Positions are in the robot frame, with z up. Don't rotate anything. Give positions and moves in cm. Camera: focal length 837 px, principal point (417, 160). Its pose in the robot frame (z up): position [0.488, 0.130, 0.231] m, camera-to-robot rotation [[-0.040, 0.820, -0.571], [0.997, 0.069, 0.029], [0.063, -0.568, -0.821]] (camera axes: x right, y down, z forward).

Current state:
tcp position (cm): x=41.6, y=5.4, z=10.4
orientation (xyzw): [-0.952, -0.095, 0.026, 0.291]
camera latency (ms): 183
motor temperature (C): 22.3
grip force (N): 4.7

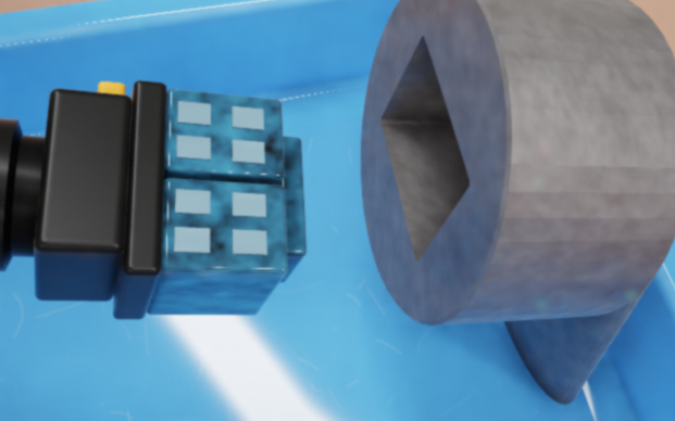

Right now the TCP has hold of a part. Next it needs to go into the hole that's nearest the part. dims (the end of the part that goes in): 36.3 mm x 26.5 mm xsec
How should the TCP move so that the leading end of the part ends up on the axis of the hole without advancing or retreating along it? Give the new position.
x=40.1, y=5.0, z=10.5

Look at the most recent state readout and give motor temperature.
22.3 C
